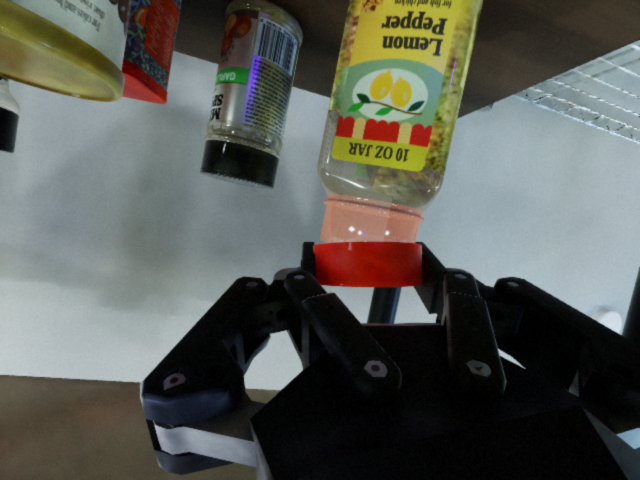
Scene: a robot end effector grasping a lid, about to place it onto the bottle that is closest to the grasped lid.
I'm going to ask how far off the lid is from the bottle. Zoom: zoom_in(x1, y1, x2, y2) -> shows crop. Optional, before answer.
zoom_in(270, 140, 470, 340)
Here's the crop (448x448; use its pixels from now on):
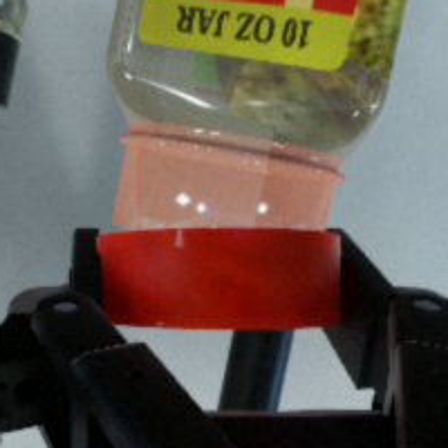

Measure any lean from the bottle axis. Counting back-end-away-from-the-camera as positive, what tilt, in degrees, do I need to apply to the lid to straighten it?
7 degrees

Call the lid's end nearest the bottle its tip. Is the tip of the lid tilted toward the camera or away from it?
away

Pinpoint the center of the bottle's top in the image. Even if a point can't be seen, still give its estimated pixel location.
(228, 163)

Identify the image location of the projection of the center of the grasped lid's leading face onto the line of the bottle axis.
(213, 237)

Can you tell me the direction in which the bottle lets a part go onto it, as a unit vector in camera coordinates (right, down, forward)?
[0.19, -0.98, -0.06]

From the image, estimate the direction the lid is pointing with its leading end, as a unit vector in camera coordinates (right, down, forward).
[0.00, -1.00, 0.09]

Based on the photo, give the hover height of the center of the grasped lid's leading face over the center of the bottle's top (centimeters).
1.73

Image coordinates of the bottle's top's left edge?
(118, 143)

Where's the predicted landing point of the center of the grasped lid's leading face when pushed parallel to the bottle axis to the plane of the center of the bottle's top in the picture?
(229, 163)

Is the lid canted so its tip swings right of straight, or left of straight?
Left

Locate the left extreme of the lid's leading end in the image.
(97, 237)

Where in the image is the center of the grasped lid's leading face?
(214, 237)

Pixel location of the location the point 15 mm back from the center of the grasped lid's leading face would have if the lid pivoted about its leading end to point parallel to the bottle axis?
(201, 300)
